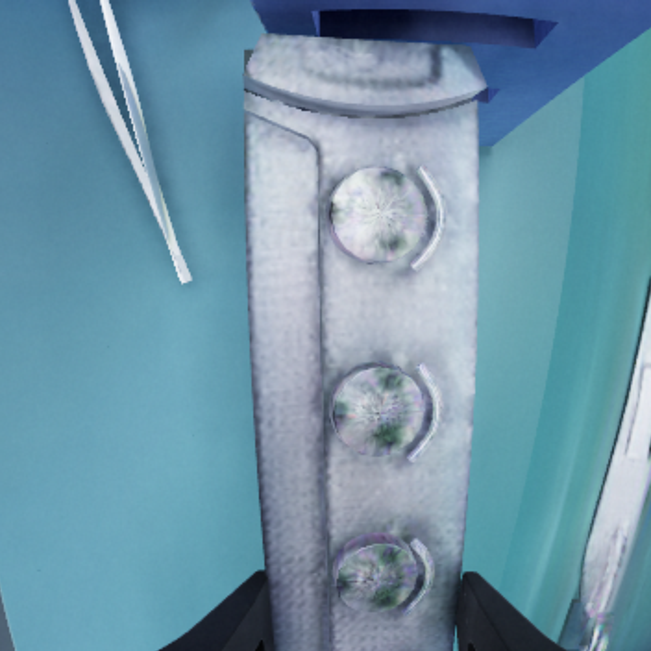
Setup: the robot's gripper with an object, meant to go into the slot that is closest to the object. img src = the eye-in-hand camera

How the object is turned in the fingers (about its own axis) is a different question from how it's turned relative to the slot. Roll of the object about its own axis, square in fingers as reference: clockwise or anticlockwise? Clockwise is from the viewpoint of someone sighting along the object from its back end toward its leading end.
clockwise
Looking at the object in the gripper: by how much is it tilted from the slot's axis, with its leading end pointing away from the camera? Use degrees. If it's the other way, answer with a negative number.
+1
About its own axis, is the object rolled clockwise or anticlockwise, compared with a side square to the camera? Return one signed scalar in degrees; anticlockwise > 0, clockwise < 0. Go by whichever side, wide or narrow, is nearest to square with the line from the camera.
-10
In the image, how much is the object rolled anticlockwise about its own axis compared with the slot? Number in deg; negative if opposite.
-11
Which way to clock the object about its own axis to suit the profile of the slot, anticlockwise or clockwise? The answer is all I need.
anticlockwise
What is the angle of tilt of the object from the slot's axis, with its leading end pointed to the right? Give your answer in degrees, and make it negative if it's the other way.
0
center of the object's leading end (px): [361, 49]
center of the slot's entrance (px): [433, 26]
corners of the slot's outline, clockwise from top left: [311, 10], [558, 22], [535, 48], [319, 40]
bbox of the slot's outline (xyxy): [311, 10, 558, 48]
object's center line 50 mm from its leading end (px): [365, 334]
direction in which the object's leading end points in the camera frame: [-0.01, -0.95, -0.32]
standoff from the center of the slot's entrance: 5 mm
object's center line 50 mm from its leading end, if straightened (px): [364, 334]
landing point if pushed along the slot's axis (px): [361, 24]
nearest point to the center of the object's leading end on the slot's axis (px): [434, 51]
